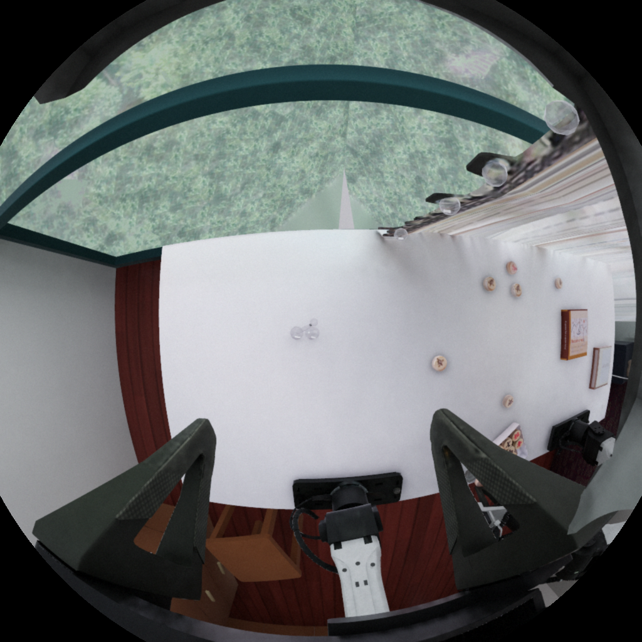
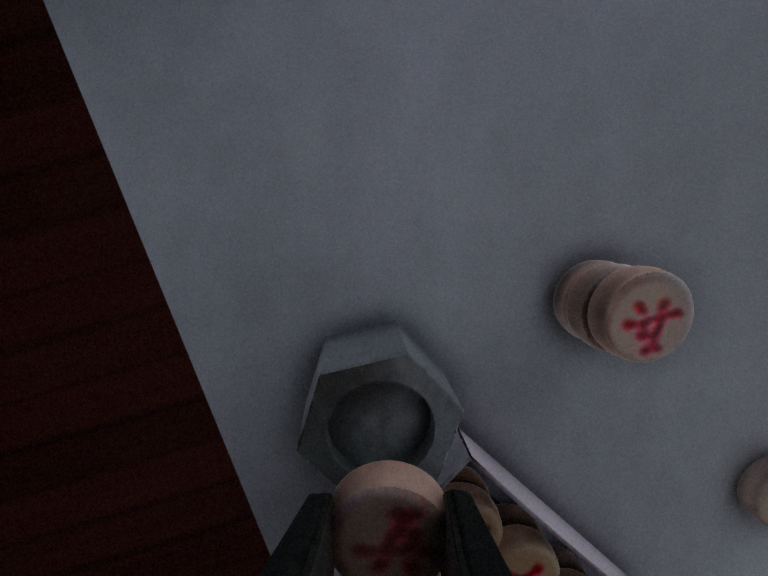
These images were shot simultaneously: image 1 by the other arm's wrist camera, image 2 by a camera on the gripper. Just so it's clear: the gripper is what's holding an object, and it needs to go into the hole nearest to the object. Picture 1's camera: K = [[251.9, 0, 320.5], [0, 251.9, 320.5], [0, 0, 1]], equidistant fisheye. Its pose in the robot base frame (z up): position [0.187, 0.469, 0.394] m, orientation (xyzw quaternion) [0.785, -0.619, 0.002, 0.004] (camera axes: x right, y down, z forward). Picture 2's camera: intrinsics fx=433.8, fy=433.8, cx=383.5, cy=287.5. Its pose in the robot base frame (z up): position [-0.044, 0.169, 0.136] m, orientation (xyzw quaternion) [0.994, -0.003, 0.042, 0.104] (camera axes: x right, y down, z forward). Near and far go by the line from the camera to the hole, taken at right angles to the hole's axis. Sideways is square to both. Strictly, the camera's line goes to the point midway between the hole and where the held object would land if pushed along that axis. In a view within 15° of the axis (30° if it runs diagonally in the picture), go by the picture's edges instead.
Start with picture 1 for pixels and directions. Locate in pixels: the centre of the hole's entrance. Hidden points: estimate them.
(472, 473)
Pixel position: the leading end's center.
(480, 479)
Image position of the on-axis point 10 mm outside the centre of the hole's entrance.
(474, 476)
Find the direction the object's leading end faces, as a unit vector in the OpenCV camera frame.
[0.02, -0.11, 0.99]
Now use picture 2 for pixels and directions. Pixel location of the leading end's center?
(388, 509)
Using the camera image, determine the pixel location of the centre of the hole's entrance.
(380, 431)
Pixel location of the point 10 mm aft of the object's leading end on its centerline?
(388, 544)
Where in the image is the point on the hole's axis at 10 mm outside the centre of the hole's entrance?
(384, 453)
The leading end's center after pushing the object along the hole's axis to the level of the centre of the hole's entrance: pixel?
(381, 452)
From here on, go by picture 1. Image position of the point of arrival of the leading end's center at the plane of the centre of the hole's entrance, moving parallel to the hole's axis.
(474, 473)
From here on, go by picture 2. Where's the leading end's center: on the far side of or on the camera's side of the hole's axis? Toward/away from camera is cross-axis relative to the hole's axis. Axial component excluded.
far side
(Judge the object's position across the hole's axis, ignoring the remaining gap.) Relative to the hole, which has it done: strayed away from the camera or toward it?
away
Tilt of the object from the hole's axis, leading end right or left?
right
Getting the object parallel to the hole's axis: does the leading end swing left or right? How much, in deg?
left, 6°
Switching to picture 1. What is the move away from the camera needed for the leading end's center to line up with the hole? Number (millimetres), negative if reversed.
-5
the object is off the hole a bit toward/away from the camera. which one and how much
away, 5 mm
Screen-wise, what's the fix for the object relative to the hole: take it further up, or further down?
Take it further down on the screen.
